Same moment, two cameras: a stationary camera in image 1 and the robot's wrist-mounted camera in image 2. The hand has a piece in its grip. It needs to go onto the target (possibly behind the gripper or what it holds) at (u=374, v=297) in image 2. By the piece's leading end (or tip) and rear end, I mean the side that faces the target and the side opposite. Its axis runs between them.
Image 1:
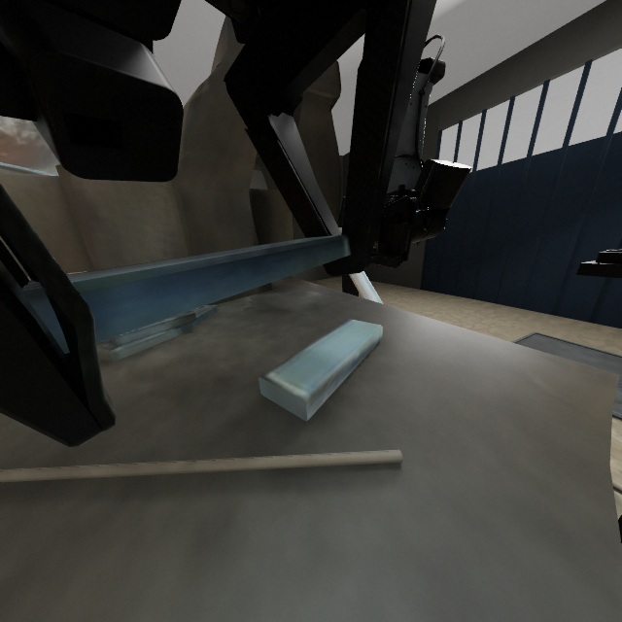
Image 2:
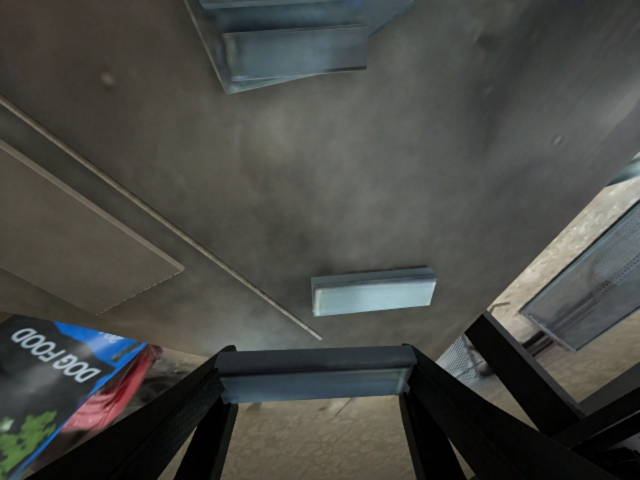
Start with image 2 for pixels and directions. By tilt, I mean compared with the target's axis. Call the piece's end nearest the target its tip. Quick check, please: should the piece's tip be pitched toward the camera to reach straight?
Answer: Yes

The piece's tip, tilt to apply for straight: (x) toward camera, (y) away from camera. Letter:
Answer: x

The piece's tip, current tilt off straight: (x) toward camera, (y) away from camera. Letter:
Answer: y

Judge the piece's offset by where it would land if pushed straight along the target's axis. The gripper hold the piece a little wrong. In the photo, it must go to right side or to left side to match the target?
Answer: Right side

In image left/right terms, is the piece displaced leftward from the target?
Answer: Yes

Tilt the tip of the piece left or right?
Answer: Left

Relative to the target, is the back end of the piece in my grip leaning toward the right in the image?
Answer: No

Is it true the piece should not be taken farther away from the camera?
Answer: No

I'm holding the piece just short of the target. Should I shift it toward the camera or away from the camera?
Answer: I should shift it away from the camera.
